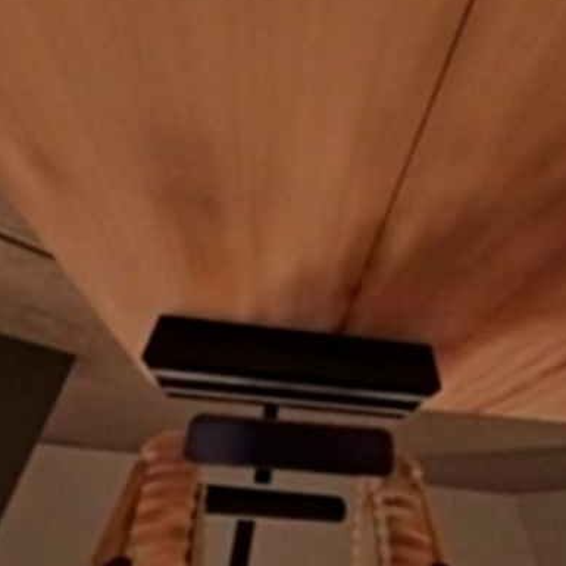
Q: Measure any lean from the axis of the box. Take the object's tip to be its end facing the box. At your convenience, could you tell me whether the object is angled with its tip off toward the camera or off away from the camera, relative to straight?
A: Toward
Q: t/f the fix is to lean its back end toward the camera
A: true
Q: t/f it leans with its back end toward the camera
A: false
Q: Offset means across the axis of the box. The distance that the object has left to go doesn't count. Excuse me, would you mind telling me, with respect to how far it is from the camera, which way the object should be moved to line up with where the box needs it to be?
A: Farther from the camera
